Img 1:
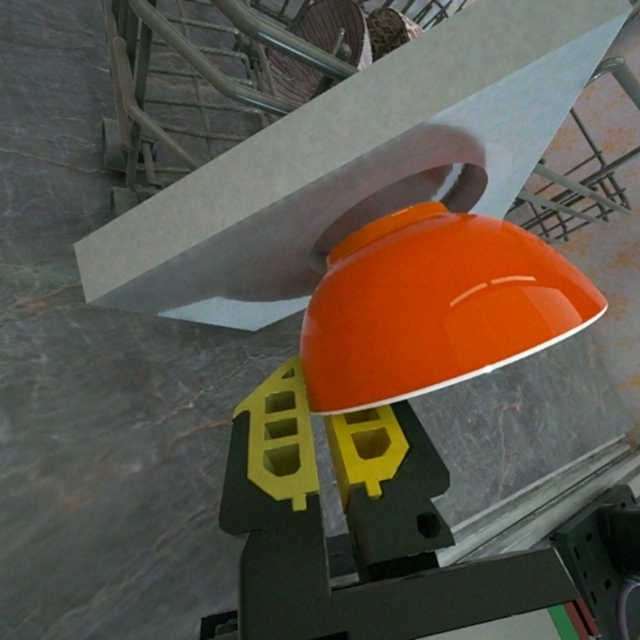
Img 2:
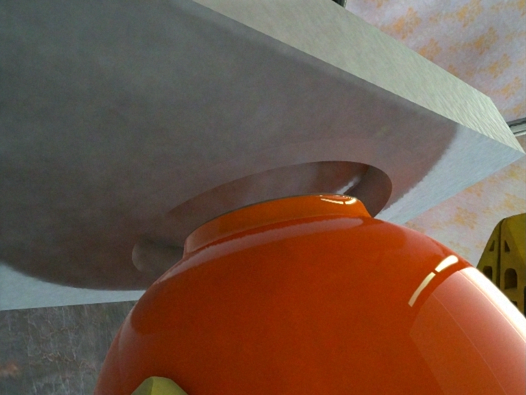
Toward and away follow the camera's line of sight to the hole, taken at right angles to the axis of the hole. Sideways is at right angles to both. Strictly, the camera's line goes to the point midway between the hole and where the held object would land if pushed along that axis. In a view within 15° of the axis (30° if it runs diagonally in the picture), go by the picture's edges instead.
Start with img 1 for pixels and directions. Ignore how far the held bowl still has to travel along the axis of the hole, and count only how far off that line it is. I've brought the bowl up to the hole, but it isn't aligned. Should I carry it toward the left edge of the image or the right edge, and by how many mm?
The right edge, 5.5 mm

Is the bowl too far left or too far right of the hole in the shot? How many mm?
Left, 5.5 mm

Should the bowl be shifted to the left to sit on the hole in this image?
No

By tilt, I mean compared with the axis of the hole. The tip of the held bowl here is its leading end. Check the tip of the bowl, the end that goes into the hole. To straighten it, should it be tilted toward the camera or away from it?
Away from it

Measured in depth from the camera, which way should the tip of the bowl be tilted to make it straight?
Away from the camera

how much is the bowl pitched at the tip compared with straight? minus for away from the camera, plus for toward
+7°

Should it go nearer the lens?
No

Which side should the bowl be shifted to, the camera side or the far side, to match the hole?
The far side, 10.5 mm.
